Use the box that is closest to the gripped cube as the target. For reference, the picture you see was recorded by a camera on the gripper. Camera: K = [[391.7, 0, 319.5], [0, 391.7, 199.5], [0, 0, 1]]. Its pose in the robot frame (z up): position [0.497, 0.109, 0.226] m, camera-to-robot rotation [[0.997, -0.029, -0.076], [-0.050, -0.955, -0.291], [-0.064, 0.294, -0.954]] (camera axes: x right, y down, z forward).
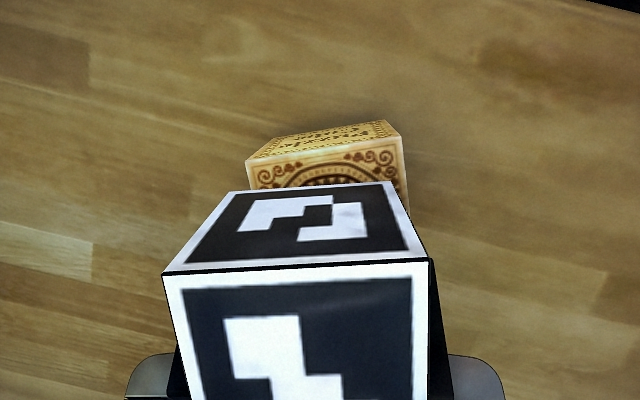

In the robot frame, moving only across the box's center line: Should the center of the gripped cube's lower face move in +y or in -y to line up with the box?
+y

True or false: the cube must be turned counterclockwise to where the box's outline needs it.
True

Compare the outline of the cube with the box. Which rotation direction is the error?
Clockwise

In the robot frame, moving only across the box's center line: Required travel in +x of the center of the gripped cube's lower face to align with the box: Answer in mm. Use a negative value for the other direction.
6.4

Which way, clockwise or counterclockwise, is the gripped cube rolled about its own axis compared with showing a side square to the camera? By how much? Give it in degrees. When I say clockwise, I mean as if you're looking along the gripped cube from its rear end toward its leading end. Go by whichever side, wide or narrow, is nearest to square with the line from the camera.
Counterclockwise, 10 deg

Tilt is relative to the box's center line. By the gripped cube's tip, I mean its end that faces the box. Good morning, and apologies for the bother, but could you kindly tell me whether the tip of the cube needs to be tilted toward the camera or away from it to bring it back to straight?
Away

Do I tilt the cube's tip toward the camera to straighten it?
No.

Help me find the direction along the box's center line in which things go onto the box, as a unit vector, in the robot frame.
[0.00, 0.00, -1.00]

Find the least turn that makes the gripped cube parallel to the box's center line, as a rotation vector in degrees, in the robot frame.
[-2, -2, 0]

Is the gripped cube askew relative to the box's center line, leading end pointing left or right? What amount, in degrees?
Left, 2 deg

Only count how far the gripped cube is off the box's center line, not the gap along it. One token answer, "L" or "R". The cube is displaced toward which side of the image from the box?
L

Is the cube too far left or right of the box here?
left

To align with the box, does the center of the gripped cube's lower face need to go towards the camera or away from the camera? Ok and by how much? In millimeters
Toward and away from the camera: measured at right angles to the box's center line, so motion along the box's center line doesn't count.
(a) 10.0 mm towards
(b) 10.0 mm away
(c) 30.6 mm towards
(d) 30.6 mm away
a

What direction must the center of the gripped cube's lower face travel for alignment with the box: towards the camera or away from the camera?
Towards

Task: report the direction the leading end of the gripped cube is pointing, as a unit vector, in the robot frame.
[-0.03, 0.03, -1.00]

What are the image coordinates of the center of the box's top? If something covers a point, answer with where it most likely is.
(333, 223)

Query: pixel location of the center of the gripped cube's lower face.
(315, 259)

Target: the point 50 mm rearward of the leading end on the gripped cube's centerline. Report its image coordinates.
(306, 358)

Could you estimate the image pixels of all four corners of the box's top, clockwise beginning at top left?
(242, 160), (402, 134), (419, 282), (275, 299)

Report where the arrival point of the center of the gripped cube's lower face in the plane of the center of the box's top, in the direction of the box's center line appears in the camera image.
(318, 245)
